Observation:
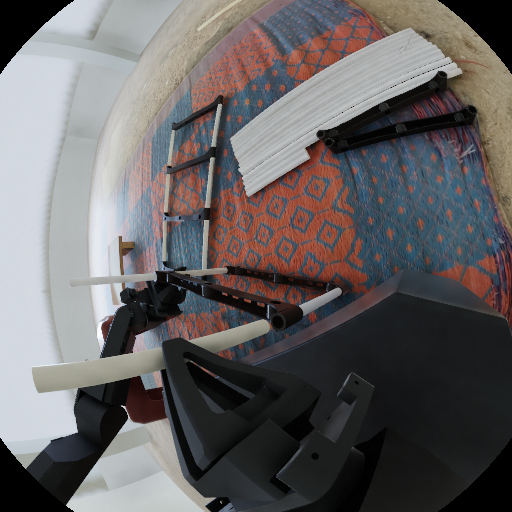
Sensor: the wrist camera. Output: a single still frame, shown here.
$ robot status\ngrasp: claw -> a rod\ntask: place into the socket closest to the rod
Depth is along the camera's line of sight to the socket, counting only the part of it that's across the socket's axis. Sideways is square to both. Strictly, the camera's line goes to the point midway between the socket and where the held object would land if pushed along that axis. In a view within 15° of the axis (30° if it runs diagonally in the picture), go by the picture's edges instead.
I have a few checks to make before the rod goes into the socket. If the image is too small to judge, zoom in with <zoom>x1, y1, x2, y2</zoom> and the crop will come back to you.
<zoom>220, 270, 320, 370</zoom>
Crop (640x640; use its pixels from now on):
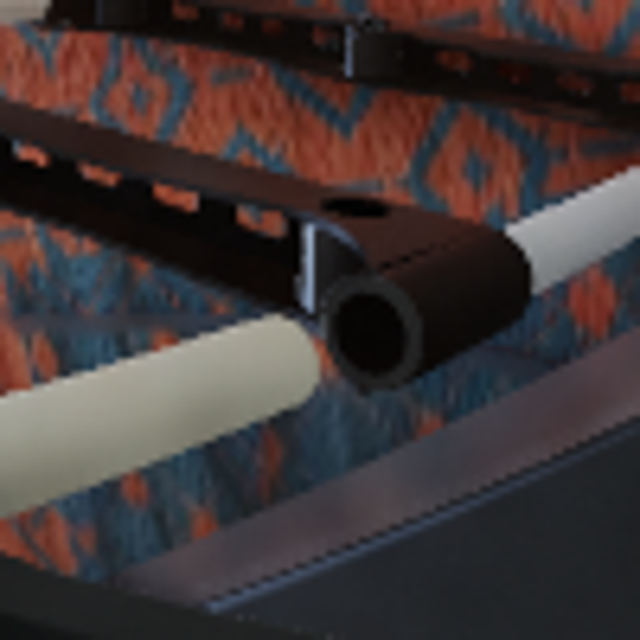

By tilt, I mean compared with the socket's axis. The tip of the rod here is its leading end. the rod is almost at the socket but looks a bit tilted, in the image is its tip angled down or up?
its tip is angled down.

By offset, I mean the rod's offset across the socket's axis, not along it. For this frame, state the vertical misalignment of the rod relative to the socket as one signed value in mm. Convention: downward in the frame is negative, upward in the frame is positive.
+1.6 mm

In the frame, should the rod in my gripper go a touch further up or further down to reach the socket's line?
down

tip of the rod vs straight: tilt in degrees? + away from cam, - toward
+3°

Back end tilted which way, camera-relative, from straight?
Toward the camera.

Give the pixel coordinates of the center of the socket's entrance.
[370, 333]

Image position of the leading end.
[280, 361]

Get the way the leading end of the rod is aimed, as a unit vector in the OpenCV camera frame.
[0.63, 0.03, 0.78]

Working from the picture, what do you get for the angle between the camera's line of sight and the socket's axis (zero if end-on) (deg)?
39

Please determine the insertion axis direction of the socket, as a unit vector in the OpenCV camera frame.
[0.65, -0.02, 0.76]

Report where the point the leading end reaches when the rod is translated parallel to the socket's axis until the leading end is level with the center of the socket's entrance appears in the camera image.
[370, 322]
